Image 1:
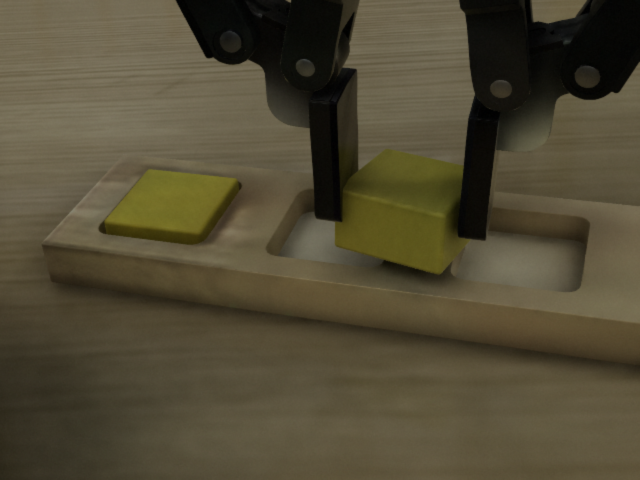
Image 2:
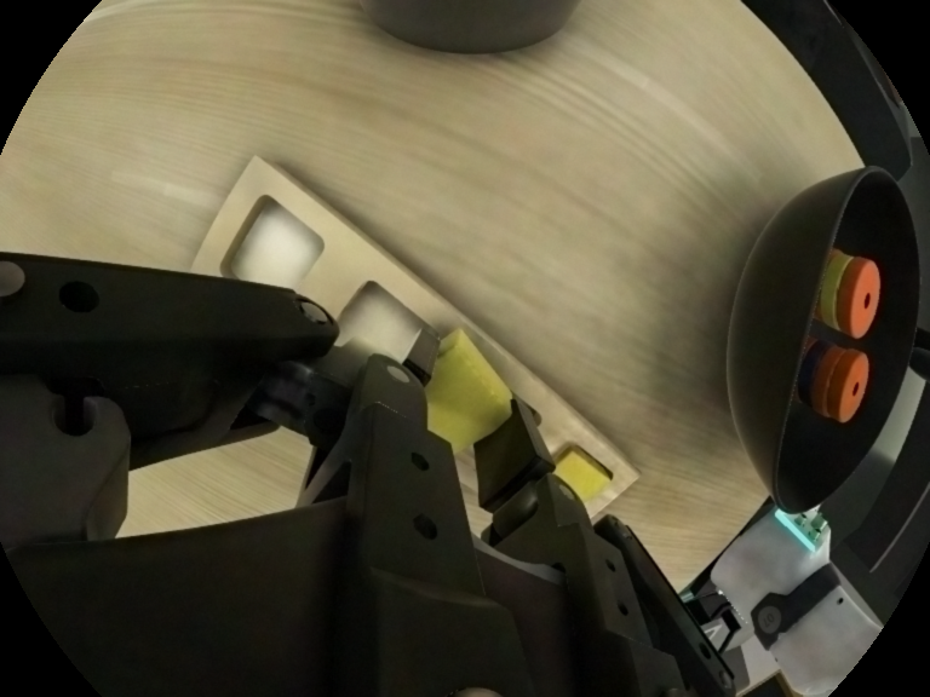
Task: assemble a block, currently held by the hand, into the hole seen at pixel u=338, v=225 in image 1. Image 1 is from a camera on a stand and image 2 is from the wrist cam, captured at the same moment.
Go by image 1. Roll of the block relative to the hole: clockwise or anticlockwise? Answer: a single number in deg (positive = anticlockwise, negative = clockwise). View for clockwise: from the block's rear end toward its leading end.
-12

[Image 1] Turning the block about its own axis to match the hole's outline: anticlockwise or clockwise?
anticlockwise

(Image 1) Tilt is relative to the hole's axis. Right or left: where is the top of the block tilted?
right

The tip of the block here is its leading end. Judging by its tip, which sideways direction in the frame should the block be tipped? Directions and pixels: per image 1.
Right

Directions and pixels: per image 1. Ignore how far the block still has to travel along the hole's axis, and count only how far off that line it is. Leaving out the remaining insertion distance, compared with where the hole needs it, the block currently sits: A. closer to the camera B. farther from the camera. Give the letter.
A

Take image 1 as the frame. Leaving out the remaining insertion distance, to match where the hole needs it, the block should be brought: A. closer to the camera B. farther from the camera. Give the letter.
B

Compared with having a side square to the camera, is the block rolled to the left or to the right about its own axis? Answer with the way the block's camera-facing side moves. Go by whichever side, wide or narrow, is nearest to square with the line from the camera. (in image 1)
left

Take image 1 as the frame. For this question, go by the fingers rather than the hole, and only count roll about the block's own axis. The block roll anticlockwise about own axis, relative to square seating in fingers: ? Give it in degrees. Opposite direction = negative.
-14

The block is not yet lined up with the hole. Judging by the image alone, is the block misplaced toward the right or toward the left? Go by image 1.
Toward the right

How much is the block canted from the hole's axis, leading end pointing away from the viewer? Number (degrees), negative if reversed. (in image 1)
-5
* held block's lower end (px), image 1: (409, 237)
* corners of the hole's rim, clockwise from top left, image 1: (301, 186), (410, 198), (380, 268), (261, 253)
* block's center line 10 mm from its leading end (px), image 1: (411, 204)
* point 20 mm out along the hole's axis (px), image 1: (335, 163)
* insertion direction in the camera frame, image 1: [0.06, 0.83, 0.56]
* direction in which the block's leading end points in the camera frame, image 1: [-0.01, 0.88, 0.48]
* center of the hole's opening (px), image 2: (483, 427)
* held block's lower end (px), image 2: (452, 384)
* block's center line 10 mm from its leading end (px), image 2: (449, 398)
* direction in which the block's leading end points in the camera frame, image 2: [0.05, -0.36, 0.93]
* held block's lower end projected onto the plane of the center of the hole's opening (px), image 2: (452, 380)
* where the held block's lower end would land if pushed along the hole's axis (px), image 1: (409, 249)
